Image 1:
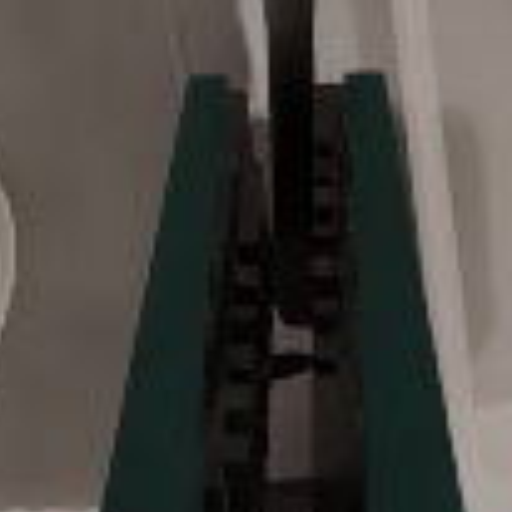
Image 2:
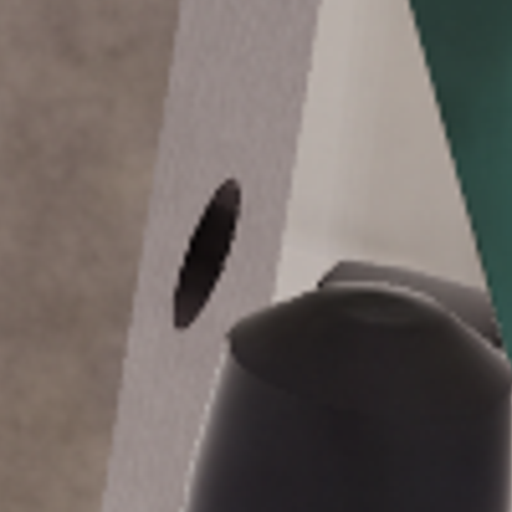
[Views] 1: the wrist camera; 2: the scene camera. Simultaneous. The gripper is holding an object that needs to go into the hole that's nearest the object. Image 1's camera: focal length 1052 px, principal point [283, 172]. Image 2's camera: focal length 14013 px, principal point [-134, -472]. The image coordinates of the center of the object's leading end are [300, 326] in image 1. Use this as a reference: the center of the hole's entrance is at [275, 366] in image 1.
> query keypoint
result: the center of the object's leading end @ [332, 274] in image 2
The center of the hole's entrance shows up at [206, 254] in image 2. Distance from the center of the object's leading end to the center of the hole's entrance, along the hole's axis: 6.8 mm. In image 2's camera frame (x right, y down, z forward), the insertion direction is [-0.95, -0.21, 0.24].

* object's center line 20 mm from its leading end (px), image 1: [295, 178]
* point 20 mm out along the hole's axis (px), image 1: [250, 228]
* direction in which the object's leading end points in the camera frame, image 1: [0.04, 0.92, 0.38]
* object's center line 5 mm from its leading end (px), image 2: [434, 304]
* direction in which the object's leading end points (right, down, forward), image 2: [-0.90, -0.25, 0.35]
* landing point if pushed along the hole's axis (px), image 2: [187, 240]
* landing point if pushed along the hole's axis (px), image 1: [308, 371]
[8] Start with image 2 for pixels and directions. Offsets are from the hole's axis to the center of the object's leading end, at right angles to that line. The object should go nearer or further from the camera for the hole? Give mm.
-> Further, 4.7 mm.
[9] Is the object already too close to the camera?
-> Yes
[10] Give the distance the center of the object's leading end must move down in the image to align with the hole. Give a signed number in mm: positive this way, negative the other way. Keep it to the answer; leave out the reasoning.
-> +0.4
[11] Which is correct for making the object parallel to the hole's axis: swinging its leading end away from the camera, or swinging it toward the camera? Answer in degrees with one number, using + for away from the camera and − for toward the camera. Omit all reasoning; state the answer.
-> -6
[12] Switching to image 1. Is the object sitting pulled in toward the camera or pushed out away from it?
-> Pulled in toward the camera, 2.6 mm.
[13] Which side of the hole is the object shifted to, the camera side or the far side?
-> The camera side, 2.6 mm.
